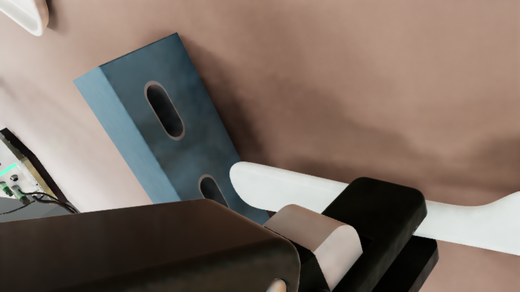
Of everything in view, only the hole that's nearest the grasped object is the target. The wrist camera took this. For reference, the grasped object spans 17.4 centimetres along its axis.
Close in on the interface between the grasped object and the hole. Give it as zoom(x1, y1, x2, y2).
zoom(140, 52, 380, 292)
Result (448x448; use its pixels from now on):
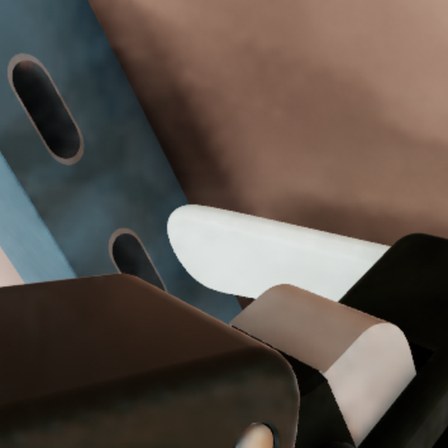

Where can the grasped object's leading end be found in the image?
x=176, y=243

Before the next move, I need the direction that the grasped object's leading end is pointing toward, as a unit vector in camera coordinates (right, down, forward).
[-0.71, -0.05, 0.70]

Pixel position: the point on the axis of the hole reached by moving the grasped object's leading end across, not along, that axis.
x=180, y=284

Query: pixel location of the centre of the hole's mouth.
x=140, y=274

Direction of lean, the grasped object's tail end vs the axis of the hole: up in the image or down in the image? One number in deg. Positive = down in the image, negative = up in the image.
1.1

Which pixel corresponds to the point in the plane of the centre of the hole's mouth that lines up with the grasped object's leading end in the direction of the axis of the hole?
x=135, y=236

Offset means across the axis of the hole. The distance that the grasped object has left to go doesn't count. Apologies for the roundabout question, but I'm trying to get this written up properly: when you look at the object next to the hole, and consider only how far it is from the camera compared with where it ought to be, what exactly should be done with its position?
Move it farther from the camera

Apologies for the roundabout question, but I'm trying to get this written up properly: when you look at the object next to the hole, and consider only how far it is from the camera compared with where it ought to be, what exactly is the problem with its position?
It's too close to the camera

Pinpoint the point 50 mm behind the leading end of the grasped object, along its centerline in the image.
x=351, y=277

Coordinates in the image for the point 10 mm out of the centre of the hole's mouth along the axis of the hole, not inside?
x=162, y=279

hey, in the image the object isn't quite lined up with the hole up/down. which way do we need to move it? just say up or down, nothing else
down

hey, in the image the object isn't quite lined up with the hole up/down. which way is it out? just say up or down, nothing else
up

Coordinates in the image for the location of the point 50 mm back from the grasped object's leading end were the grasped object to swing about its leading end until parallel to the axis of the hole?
x=341, y=269

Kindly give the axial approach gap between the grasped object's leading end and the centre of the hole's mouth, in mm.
18 mm

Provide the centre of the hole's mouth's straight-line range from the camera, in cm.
16.6 cm

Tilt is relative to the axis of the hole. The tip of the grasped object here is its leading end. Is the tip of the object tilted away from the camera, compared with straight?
No
